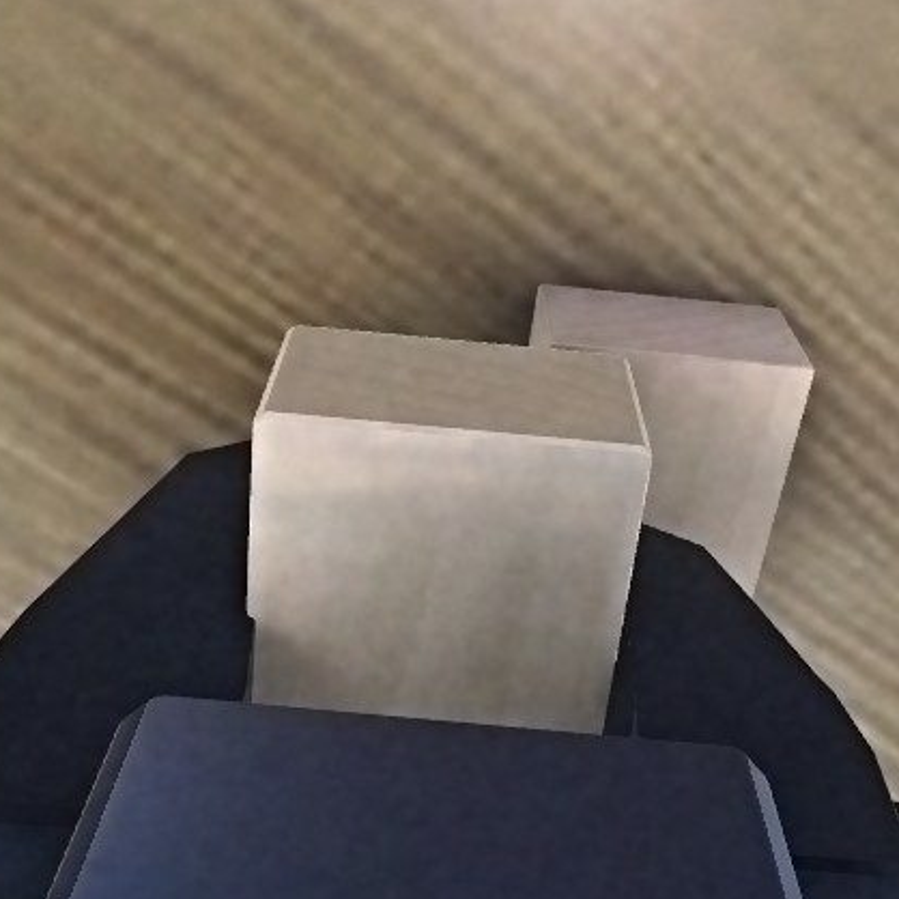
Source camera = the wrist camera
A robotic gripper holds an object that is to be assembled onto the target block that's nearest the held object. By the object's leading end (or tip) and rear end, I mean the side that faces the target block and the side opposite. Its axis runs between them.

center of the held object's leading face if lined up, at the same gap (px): (668, 736)

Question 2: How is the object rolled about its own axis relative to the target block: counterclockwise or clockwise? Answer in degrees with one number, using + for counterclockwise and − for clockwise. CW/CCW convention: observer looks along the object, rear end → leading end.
1
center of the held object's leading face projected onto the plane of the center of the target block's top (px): (432, 482)

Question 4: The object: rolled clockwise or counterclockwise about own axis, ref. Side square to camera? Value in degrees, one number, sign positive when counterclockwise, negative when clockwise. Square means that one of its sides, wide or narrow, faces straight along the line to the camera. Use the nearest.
-2

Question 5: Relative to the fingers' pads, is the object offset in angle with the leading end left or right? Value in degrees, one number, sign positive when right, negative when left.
-1
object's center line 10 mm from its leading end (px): (423, 711)

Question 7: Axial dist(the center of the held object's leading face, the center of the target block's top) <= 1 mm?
no

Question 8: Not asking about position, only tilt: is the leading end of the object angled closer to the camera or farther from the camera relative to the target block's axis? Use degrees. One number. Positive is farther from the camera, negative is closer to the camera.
2

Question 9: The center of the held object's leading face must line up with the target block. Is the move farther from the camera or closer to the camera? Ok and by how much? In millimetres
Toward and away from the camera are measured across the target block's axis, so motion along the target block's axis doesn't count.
farther, 17 mm

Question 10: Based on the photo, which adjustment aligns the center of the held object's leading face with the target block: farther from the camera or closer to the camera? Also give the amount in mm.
farther, 17 mm
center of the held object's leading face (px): (428, 628)
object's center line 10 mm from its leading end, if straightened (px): (426, 715)

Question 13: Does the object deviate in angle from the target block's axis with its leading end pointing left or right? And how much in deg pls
right, 1°

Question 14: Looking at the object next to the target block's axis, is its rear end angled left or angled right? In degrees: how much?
left, 1°
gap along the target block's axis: 22 mm
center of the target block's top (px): (634, 580)
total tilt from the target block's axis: 3°
